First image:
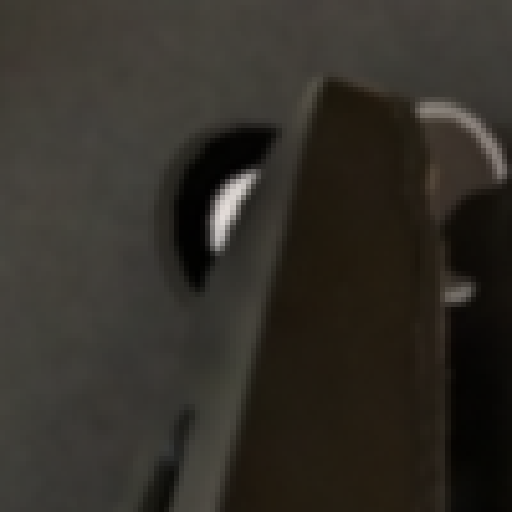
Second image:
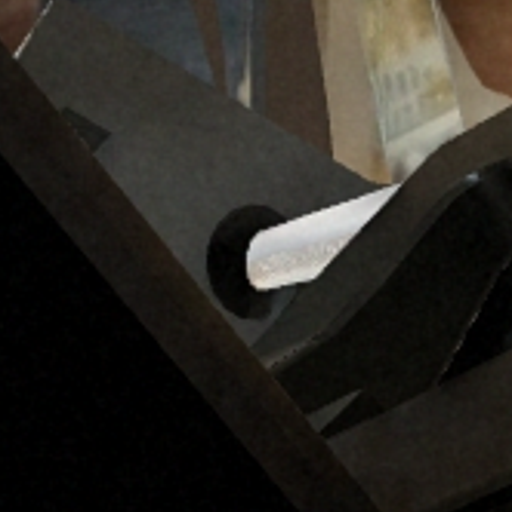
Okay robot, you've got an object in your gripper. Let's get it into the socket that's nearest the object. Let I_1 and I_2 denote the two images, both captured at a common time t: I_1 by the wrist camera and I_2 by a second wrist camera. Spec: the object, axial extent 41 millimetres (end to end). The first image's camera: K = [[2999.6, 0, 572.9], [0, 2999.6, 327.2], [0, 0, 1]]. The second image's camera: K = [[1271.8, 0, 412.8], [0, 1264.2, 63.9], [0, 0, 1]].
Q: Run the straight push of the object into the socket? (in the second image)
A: No. Swing the object's rear end 15° to the left and 3° toward the top of the picture, pivoting on its leading end. Then slide it straight in.
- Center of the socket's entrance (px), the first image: (247, 230)
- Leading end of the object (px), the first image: (252, 232)
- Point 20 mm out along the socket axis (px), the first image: (221, 234)
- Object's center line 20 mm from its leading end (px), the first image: (333, 219)
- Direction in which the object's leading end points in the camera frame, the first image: [-0.30, 0.00, 0.95]
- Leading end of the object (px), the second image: (264, 259)
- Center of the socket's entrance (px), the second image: (255, 261)
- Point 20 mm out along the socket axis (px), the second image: (348, 198)
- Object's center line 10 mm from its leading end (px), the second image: (330, 240)
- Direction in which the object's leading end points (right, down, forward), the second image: [-0.72, 0.28, 0.64]
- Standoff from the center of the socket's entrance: 1 mm
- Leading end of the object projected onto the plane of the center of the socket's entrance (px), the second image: (258, 263)
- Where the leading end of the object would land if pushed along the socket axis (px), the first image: (253, 232)
